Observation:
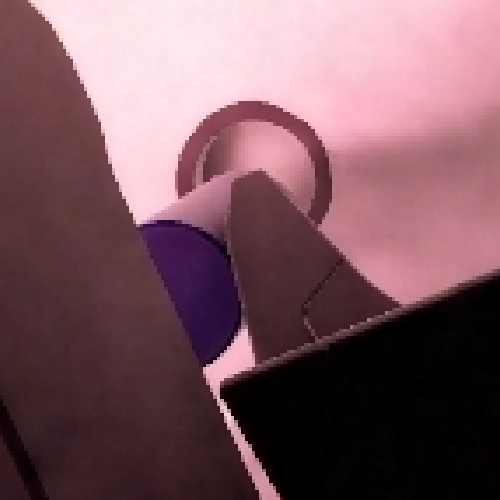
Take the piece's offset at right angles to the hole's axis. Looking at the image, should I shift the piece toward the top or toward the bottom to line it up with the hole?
Shift it toward the top of the image.
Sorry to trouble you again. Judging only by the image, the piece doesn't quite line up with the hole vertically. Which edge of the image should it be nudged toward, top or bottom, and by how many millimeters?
Top, 4.6 mm
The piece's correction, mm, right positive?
-1.3 mm
